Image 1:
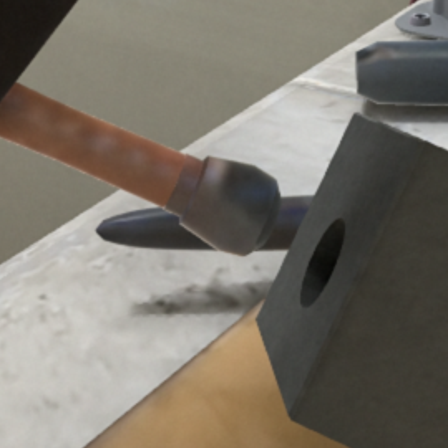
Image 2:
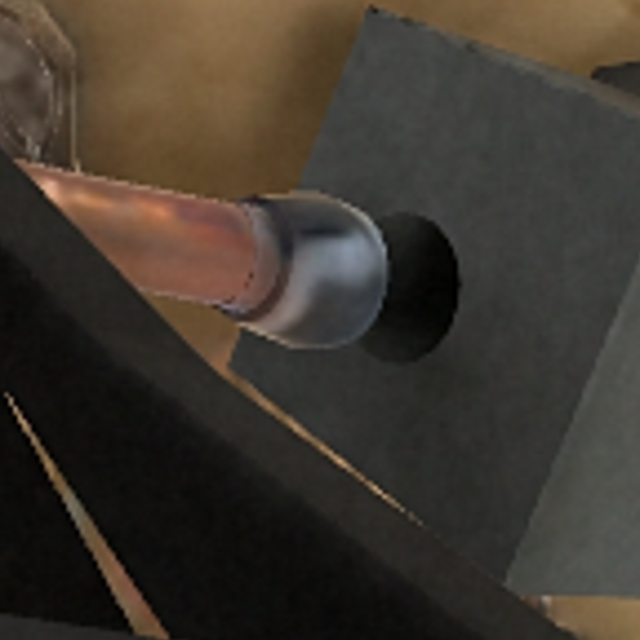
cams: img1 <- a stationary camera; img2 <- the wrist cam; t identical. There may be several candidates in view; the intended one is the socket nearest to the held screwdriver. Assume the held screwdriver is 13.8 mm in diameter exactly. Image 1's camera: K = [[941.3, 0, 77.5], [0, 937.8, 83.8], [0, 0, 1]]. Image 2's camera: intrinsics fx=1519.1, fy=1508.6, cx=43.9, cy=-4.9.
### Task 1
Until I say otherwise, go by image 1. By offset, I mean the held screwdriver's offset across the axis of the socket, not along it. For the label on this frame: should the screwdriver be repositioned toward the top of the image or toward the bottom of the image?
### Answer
Bottom
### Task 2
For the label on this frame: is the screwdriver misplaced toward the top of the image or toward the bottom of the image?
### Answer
Top
